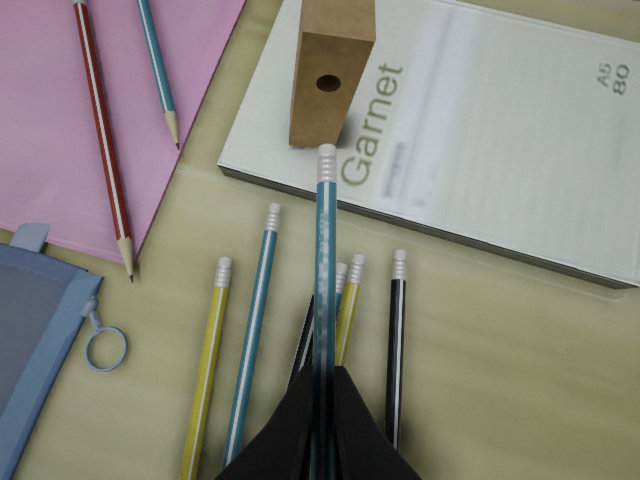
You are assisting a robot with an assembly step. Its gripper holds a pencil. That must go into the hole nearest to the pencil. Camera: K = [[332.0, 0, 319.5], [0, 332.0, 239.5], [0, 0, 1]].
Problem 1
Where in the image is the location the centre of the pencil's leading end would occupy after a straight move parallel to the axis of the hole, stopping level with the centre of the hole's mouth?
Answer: (328, 95)
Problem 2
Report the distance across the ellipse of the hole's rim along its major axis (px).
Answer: 25 px
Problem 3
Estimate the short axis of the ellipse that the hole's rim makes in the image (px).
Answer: 17 px
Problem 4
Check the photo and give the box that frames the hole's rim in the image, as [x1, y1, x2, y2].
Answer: [316, 74, 340, 91]
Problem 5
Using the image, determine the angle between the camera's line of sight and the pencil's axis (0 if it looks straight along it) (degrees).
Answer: 60°
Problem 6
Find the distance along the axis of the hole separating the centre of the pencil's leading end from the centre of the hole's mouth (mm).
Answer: 21.8 mm
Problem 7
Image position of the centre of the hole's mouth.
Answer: (328, 83)
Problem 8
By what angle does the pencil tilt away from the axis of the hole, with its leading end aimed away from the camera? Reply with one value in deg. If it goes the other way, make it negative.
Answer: 0
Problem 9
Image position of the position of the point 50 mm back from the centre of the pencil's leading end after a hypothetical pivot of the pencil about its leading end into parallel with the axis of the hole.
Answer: (325, 282)
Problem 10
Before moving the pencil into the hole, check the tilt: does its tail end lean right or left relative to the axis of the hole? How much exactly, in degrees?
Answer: 0°
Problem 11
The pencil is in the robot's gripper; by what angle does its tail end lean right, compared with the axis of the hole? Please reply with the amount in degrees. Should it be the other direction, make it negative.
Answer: 0
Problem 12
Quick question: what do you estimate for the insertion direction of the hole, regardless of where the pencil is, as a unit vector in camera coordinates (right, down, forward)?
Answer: [0.02, -0.97, 0.24]
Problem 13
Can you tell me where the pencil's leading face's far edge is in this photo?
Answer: (327, 151)
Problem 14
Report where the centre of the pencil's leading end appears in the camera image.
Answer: (327, 146)
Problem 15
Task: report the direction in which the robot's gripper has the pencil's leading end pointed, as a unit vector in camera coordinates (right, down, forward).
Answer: [0.02, -0.97, 0.24]
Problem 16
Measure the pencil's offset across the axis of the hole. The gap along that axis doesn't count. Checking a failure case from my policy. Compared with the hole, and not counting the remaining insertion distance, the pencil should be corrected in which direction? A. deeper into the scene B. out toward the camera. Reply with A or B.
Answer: B
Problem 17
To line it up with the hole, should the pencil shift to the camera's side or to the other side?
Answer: the camera's side
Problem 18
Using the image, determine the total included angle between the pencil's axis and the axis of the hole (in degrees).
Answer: 0°
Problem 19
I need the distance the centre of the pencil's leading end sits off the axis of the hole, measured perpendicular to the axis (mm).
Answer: 6.6 mm
